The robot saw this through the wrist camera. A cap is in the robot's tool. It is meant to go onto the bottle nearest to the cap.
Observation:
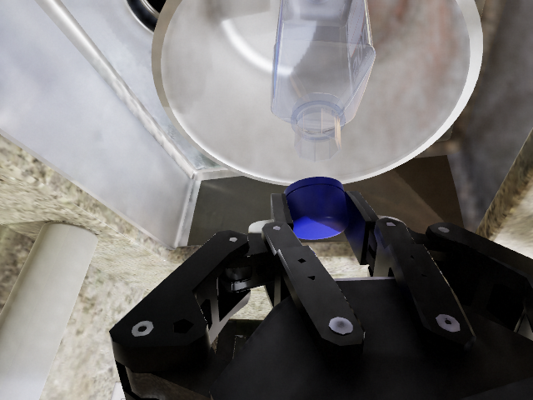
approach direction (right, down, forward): [0.08, -0.86, 0.50]
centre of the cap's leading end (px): (313, 192)

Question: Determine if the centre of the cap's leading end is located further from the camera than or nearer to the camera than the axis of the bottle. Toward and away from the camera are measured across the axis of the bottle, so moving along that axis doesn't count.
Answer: further

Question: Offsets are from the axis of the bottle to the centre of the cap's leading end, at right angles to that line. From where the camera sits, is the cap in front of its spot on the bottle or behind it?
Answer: behind
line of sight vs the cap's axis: 62°

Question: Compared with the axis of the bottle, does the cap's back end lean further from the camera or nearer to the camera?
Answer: further

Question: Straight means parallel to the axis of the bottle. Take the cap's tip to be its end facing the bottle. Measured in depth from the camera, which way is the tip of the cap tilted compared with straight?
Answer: Toward the camera
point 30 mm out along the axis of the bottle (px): (317, 194)
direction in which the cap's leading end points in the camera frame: [-0.05, -0.89, 0.46]
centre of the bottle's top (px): (317, 148)

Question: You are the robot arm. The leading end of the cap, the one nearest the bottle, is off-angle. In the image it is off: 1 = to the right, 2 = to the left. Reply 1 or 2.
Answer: 2
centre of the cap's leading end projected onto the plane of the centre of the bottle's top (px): (313, 153)
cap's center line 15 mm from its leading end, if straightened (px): (313, 217)
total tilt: 8°
